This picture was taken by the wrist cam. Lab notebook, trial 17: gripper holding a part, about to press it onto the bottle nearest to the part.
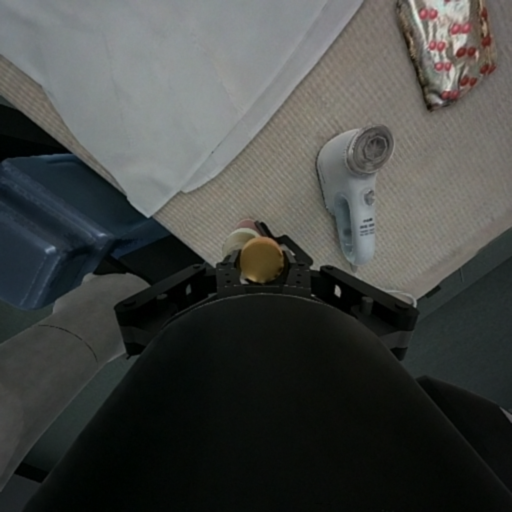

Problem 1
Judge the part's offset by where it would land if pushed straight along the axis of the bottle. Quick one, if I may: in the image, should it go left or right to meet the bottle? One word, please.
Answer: left

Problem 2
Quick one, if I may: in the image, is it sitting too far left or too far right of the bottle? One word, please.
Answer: right

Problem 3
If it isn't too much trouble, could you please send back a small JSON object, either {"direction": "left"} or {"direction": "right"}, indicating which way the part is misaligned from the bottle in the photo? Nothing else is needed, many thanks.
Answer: {"direction": "right"}

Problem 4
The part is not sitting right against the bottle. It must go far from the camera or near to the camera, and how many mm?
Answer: Far from the camera, by 14.6 mm.

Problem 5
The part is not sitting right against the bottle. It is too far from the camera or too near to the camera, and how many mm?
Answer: Too near to the camera, by 14.6 mm.

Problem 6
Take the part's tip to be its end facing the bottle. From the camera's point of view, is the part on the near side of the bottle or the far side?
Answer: The near side.
